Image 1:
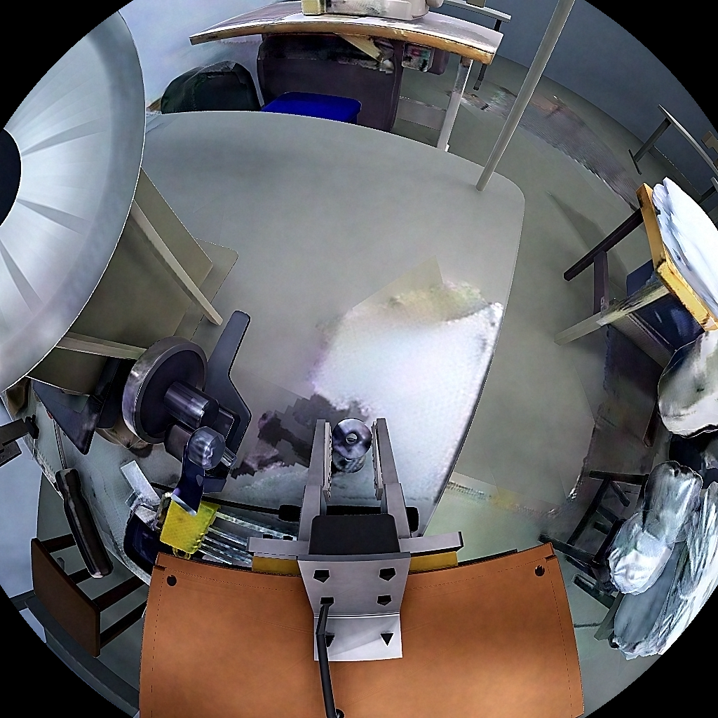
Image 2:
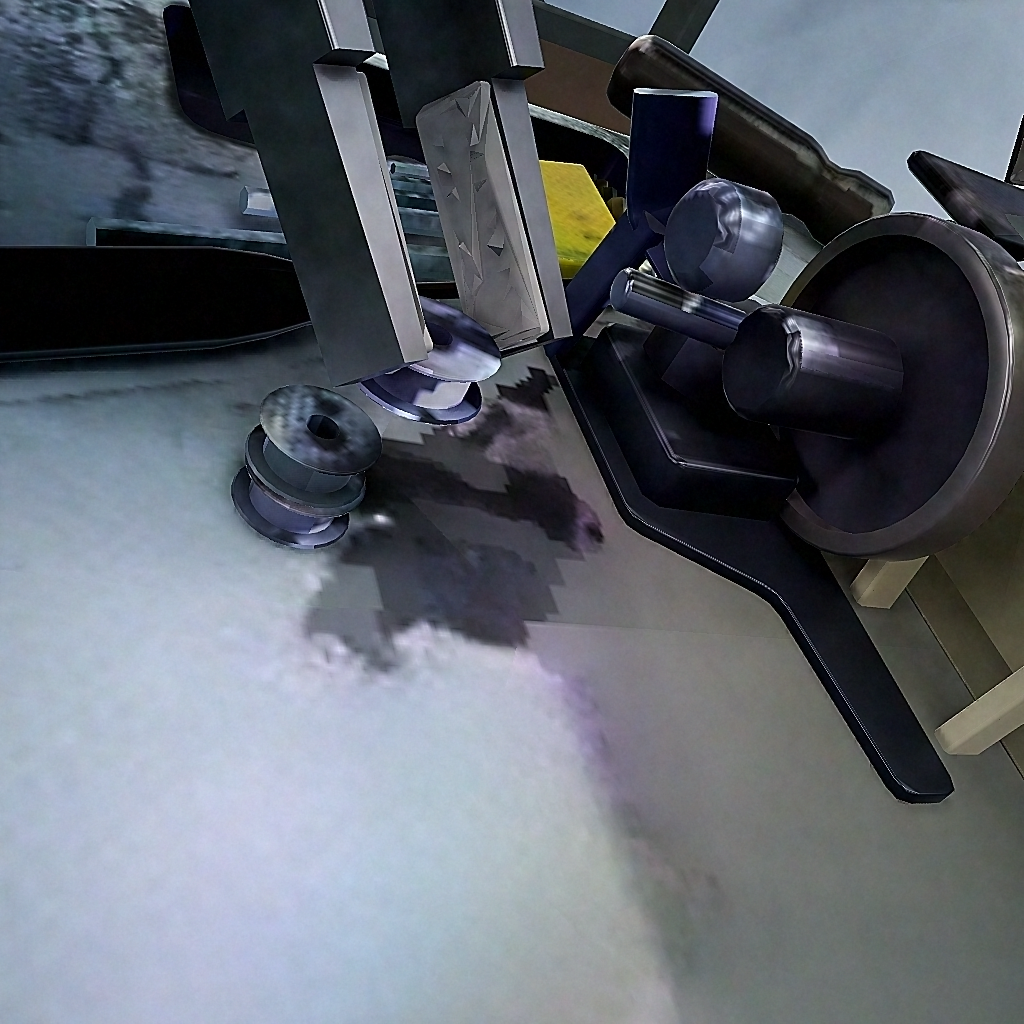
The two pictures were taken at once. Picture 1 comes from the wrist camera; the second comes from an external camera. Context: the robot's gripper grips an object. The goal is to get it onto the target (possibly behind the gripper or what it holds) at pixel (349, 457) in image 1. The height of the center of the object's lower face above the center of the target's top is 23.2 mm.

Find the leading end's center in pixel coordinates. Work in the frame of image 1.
[351, 436]
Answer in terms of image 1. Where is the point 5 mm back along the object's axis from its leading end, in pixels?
[351, 438]
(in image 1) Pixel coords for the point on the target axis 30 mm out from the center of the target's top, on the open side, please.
[348, 462]
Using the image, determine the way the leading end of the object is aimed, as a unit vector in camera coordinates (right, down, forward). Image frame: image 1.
[-0.03, 0.14, 0.99]
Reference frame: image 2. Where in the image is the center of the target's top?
[323, 426]
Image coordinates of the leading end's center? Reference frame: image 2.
[414, 381]
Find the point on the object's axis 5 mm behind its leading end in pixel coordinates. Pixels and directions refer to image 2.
[425, 355]
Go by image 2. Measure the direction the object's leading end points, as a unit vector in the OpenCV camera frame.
[-0.37, 0.74, 0.56]
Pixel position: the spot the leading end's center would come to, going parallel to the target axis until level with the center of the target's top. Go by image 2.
[360, 486]
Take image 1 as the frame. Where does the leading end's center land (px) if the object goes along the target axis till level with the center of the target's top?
[351, 435]
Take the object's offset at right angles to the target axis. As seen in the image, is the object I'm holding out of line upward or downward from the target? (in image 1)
upward
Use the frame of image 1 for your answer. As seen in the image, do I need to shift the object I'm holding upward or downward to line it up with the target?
downward
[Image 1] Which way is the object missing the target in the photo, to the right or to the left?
It's missing it to the right.
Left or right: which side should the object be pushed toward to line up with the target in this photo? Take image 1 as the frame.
left
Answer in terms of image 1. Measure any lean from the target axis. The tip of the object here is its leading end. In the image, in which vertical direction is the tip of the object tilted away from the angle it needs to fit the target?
Up
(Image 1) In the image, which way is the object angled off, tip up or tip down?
Tip up
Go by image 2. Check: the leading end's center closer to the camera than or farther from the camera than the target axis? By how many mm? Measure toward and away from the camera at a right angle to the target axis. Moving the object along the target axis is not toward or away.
10 mm closer
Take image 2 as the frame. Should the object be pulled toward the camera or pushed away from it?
pushed
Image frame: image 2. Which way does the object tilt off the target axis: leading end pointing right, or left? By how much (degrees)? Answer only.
4.1° right
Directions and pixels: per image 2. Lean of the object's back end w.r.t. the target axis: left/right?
left
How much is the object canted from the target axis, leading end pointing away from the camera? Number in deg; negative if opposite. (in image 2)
-3.3
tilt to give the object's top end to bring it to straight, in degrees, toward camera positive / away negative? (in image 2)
+3.3°
